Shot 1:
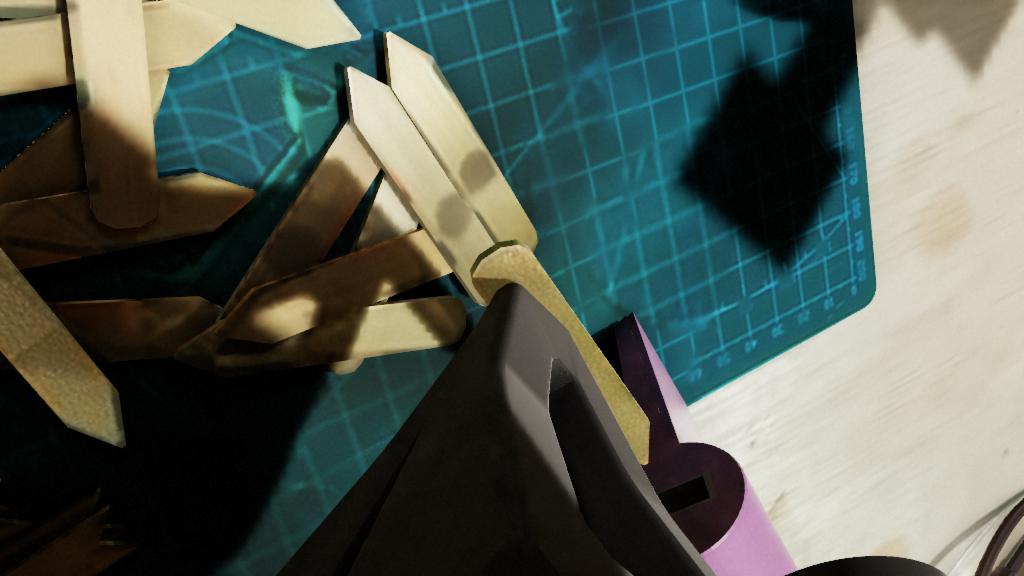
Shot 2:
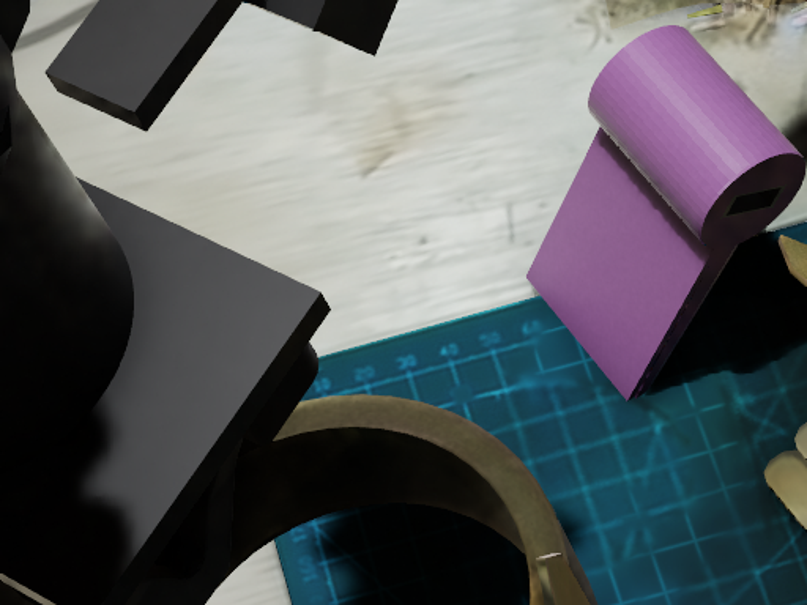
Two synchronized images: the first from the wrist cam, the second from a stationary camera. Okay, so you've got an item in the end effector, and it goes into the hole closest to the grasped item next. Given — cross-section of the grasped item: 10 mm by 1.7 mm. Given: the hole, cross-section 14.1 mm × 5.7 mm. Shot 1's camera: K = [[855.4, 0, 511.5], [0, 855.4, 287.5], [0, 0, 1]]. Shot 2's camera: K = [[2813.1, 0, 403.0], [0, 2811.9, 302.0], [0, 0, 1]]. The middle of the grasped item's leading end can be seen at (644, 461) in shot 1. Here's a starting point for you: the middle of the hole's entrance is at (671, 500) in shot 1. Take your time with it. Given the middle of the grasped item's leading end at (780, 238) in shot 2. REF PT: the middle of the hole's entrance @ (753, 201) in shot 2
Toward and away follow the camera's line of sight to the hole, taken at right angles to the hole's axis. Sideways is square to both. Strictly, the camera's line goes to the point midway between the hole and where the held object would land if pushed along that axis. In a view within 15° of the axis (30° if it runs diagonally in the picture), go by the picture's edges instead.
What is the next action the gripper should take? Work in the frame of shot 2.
Tilt the item's rear end 6° left and 3° farther from the camera, pivoting on its leading end. Turn it 11° clockwise, as seen from its rear end. Shift the item 1.8 mm closer to the camera. Then guide it straight in.
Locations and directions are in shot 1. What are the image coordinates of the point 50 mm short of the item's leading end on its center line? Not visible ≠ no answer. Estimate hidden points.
(512, 282)
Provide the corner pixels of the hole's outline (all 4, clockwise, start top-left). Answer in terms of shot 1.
(635, 503), (702, 475), (709, 497), (640, 525)
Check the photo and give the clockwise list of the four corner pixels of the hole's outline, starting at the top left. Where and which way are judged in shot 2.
(737, 196), (781, 187), (770, 206), (726, 215)
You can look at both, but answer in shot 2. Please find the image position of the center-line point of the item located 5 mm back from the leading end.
(795, 251)
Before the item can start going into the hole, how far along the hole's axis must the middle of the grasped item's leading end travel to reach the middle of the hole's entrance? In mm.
10.0 mm
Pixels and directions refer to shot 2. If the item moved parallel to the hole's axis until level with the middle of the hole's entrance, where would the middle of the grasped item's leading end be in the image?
(752, 207)
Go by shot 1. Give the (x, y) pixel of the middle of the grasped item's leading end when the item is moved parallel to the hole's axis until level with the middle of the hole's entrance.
(666, 494)
